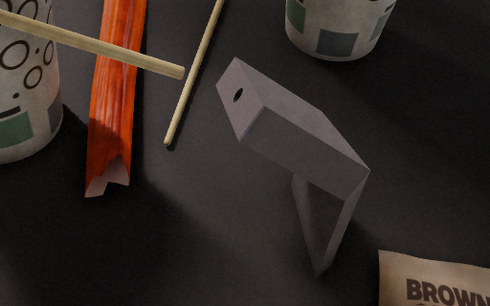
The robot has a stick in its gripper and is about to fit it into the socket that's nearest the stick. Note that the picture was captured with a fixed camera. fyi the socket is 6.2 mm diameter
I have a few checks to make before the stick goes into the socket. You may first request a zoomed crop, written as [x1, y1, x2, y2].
[130, 0, 310, 180]
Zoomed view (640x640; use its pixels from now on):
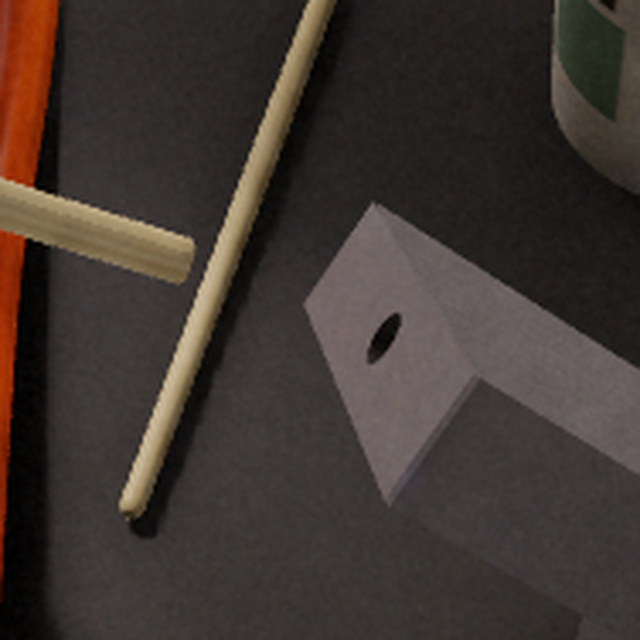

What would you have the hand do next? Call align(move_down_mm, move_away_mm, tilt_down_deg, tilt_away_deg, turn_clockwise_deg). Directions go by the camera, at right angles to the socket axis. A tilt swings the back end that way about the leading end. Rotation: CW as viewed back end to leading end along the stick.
align(-3.5, -0.2, -13, -6, 0)

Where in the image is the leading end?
(189, 263)

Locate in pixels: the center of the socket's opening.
(383, 338)

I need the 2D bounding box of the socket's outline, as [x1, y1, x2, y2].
[366, 312, 401, 365]

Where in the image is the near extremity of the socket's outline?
(392, 343)

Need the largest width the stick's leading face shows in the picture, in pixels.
47 px

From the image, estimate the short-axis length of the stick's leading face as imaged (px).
6 px

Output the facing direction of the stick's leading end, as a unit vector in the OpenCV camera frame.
[0.93, 0.26, 0.27]

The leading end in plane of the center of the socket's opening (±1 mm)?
No

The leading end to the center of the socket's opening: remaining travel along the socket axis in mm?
22 mm

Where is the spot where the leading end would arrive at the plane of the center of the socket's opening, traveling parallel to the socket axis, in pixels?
(365, 367)
